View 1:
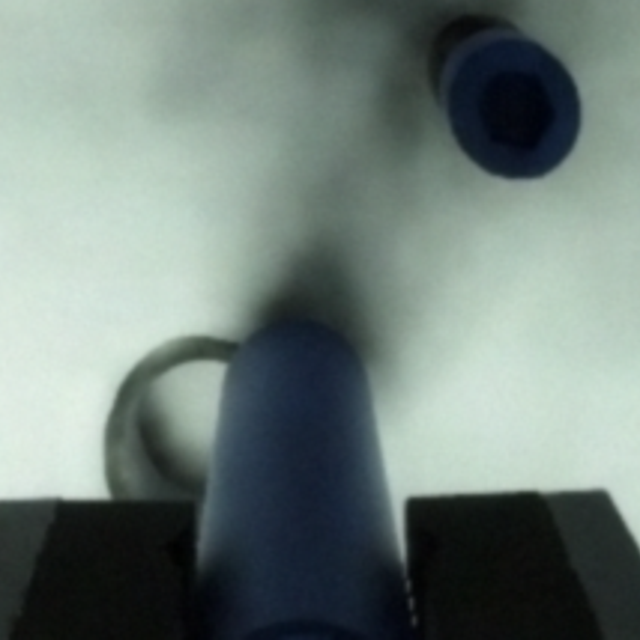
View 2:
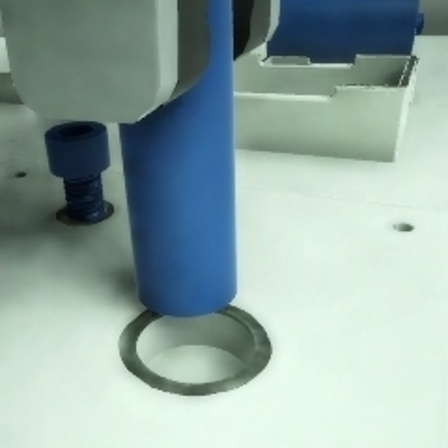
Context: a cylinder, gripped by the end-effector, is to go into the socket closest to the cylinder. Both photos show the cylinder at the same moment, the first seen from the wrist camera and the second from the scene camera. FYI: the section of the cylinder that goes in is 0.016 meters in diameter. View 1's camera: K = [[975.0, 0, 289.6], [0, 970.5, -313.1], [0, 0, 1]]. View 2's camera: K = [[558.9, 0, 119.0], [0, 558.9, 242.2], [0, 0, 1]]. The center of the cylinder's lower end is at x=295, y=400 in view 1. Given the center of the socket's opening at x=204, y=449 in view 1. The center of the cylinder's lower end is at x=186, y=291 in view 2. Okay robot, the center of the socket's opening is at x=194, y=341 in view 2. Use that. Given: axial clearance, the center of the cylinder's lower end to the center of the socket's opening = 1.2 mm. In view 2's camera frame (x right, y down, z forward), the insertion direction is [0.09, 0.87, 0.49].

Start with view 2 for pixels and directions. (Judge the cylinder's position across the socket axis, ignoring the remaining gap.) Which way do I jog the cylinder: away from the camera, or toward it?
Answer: toward
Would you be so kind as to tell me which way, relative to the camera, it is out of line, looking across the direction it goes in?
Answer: Away from the camera
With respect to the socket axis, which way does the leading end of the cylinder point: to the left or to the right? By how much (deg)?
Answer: Right, 1°
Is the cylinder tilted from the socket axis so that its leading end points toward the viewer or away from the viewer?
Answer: Toward
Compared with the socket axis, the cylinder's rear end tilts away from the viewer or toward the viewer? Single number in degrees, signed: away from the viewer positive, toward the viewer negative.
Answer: +2
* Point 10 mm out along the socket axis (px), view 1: x=192, y=507
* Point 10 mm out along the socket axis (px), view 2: x=192, y=284
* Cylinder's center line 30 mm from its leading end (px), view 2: x=175, y=106
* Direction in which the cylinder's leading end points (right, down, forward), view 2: [0.11, 0.89, 0.45]
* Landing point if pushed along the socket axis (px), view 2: x=186, y=297
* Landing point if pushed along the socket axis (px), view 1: x=295, y=394
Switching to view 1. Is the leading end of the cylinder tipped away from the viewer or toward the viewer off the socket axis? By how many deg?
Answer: Away, 2°
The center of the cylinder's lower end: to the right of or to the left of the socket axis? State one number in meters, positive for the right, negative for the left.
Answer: +0.0090
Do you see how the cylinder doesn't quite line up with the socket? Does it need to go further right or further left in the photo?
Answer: It needs to go further left.
